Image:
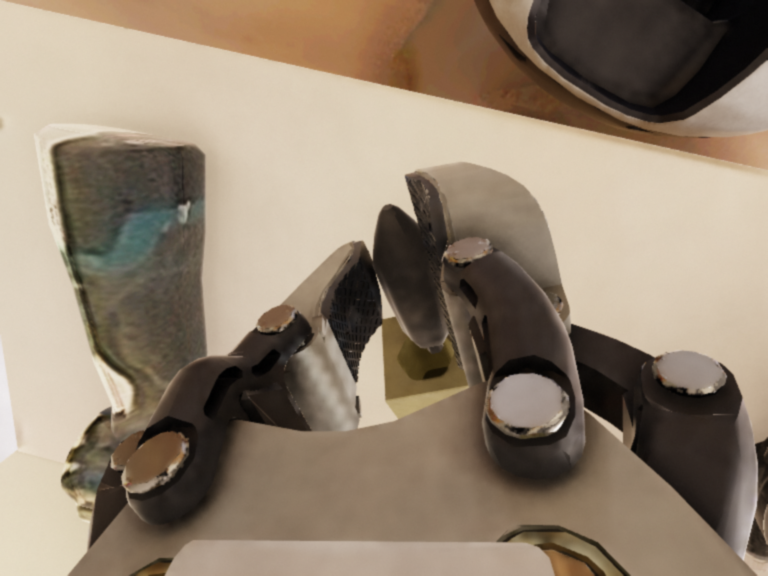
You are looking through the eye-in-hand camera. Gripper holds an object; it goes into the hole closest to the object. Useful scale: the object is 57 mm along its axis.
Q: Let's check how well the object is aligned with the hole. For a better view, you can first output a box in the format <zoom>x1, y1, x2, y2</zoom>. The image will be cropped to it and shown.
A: <zoom>300, 210, 570, 480</zoom>
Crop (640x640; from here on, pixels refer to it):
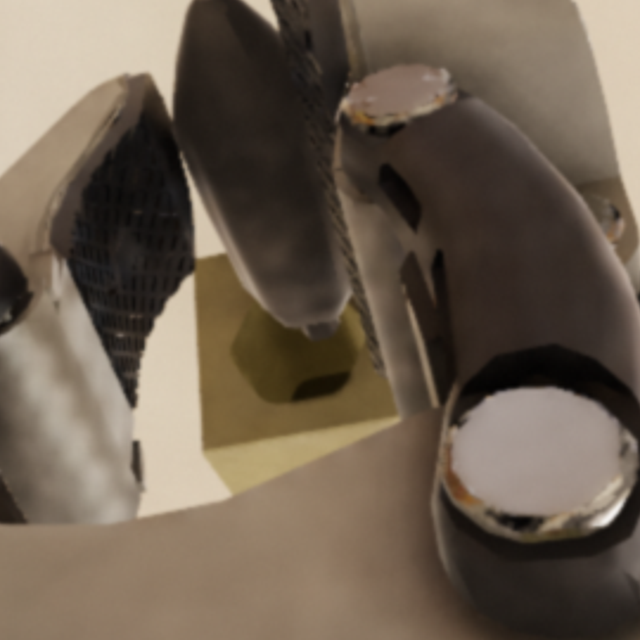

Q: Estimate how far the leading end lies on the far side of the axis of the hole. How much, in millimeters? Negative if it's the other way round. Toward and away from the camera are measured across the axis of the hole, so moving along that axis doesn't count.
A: -2.8

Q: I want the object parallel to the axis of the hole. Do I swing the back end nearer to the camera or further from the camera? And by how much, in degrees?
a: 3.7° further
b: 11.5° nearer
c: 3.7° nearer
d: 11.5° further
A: b

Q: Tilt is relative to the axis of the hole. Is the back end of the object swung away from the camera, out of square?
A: Yes
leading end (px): (321, 326)
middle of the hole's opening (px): (297, 341)
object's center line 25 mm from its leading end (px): (278, 201)
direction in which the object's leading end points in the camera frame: [0.30, 0.74, 0.60]
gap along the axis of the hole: 5.6 mm
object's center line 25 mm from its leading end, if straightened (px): (280, 230)
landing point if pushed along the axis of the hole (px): (328, 344)
